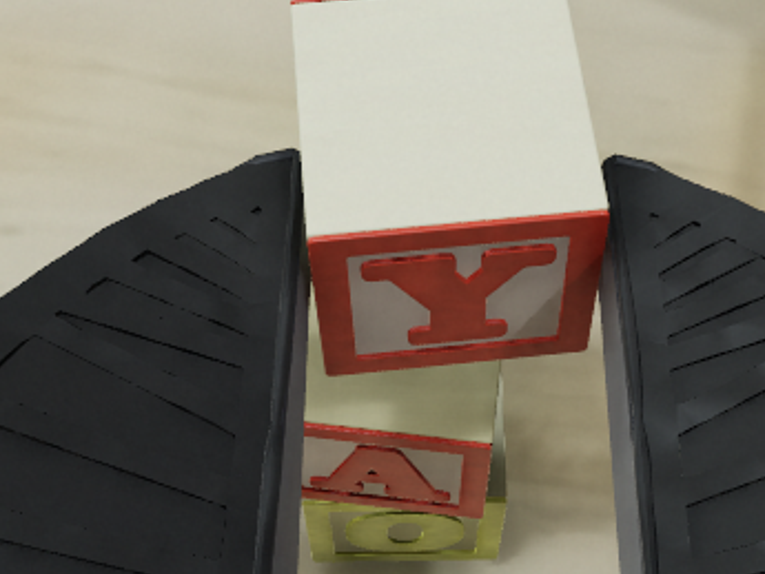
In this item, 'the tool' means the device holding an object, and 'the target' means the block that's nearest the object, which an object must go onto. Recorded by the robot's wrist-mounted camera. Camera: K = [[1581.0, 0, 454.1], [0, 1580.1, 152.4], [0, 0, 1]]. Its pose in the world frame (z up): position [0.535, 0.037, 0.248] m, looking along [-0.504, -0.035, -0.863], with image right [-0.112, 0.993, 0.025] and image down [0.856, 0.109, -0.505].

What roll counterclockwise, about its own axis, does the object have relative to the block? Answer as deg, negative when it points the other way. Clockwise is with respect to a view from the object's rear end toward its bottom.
12.8

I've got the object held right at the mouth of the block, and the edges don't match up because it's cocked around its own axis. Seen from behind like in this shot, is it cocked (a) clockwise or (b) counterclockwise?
b

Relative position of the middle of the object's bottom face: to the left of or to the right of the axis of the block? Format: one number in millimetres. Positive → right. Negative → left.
6

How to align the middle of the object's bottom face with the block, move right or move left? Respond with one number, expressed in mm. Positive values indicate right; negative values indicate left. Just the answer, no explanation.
-6

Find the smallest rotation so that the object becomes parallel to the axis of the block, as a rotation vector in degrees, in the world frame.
[-1, 3, 0]

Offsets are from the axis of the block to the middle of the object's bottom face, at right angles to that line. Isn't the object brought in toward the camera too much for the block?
Yes

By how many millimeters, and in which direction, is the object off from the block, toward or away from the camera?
2 mm toward the camera

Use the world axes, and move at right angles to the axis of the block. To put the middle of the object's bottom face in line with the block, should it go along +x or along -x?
-x

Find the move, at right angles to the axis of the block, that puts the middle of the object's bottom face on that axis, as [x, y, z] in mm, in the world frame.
[-1.0, -6.2, 0.0]

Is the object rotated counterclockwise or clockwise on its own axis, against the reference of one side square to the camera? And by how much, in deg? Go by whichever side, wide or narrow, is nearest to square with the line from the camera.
counterclockwise, 6.3 deg

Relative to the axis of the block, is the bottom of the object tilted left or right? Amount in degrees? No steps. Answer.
right, 1.0 deg

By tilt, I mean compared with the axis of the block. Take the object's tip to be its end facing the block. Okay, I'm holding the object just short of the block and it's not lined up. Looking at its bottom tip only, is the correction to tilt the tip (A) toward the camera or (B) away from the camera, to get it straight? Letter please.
B

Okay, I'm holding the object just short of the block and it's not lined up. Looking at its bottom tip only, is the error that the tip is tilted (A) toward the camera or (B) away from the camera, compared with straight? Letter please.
A

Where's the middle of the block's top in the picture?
[392, 326]

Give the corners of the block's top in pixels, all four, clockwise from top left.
[299, 212], [515, 236], [493, 450], [260, 423]

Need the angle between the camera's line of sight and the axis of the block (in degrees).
24.1 deg

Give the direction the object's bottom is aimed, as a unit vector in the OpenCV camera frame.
[-0.01, 0.56, 0.83]

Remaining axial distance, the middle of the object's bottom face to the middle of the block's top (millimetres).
26 mm

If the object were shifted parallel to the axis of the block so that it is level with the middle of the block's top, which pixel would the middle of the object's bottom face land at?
[438, 338]
